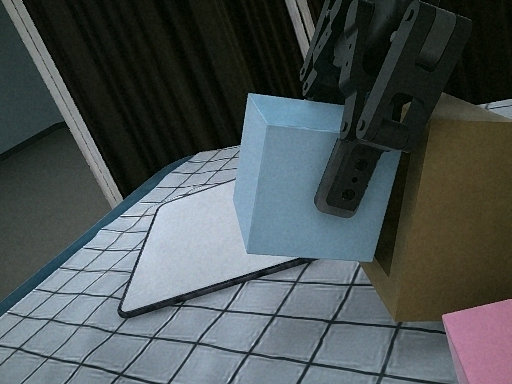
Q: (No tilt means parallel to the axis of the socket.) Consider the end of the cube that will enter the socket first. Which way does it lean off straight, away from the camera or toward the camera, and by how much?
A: Away from the camera, 4.0°
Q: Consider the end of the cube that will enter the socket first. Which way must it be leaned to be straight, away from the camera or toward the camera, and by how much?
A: Toward the camera, 4.0°
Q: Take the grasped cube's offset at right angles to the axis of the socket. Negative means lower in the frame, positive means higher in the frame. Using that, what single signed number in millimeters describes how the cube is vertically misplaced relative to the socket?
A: +4.5 mm
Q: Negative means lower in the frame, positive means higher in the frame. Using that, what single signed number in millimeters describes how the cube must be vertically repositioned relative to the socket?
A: -4.5 mm
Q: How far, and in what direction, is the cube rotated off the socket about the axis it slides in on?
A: 1.8 degrees clockwise
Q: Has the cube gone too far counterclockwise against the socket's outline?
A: No
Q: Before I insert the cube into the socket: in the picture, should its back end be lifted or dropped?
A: Dropped
